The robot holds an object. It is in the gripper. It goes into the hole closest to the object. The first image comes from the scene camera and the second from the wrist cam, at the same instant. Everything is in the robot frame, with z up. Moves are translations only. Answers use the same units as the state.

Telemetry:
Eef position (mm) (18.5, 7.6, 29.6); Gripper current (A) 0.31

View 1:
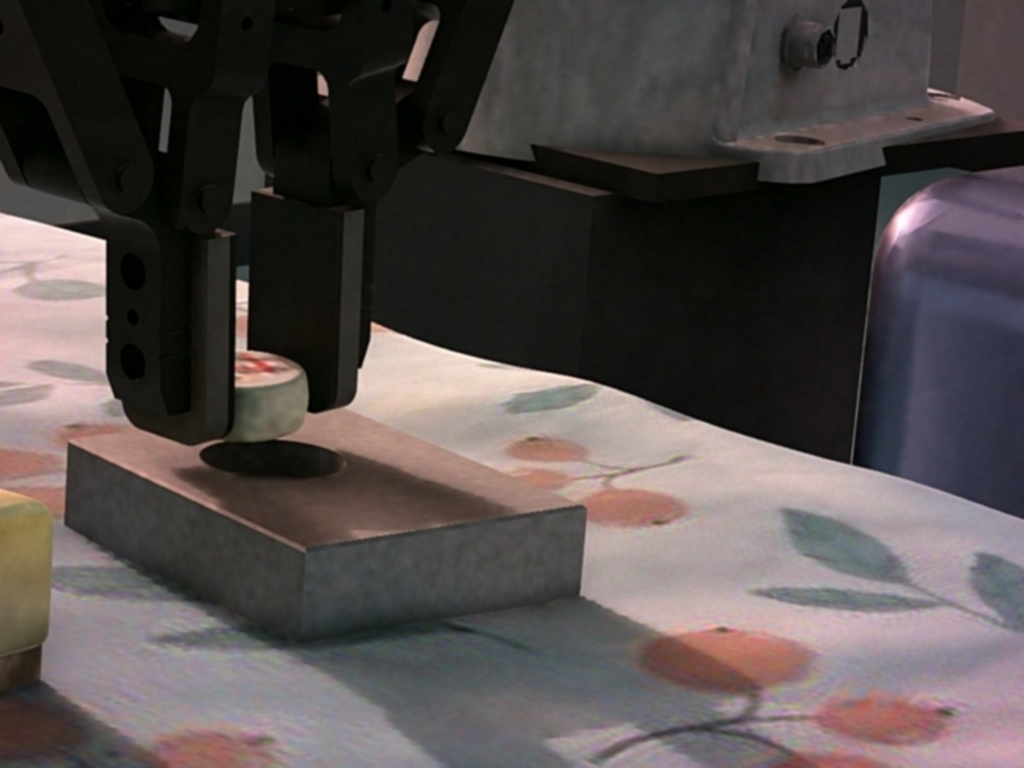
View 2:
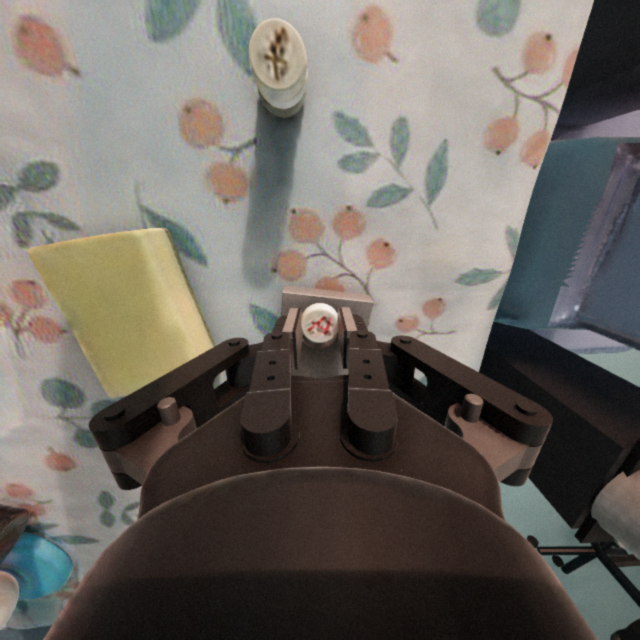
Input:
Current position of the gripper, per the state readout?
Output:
(18.5, 7.6, 29.6)

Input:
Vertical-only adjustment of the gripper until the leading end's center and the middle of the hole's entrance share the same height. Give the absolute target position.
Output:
(18.5, 7.6, 25.7)

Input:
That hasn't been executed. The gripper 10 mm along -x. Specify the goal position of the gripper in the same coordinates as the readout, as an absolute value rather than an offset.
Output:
(8.5, 7.6, 29.6)
